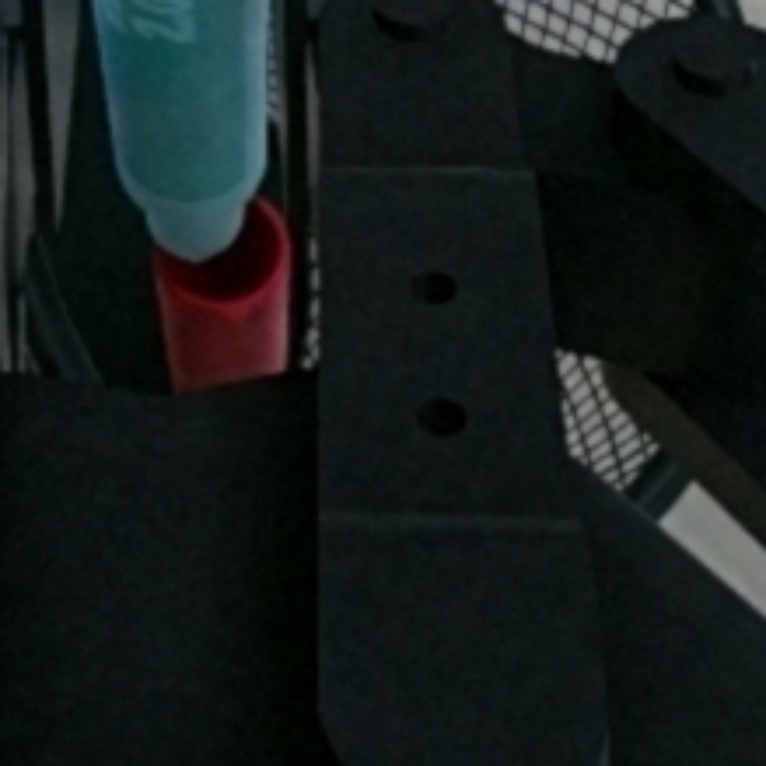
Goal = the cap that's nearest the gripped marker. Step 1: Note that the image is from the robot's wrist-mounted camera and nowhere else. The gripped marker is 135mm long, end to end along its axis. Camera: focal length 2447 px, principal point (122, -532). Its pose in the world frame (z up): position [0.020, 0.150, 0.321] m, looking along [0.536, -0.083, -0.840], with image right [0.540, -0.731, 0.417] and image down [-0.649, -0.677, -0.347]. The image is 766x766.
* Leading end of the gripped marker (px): (197, 248)
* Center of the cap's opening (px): (220, 246)
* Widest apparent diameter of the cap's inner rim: 115 px
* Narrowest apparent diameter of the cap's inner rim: 104 px
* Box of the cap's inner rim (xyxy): [163, 194, 278, 299]
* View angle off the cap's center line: 29°
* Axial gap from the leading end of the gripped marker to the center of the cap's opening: 3.5 mm
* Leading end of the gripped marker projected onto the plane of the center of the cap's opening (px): (198, 262)
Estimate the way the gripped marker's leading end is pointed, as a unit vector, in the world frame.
[0.11, -0.48, -0.87]
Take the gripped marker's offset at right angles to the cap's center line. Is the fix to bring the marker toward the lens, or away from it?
Away from the lens, 2.0 mm.
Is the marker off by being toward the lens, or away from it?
Toward the lens, 2.0 mm.
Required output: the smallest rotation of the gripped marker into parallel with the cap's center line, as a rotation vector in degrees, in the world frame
[-7, 9, -6]
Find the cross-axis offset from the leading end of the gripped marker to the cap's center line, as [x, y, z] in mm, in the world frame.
[3.3, -1.1, 0.5]
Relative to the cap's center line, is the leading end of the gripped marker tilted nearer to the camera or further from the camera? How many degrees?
Further, 13°
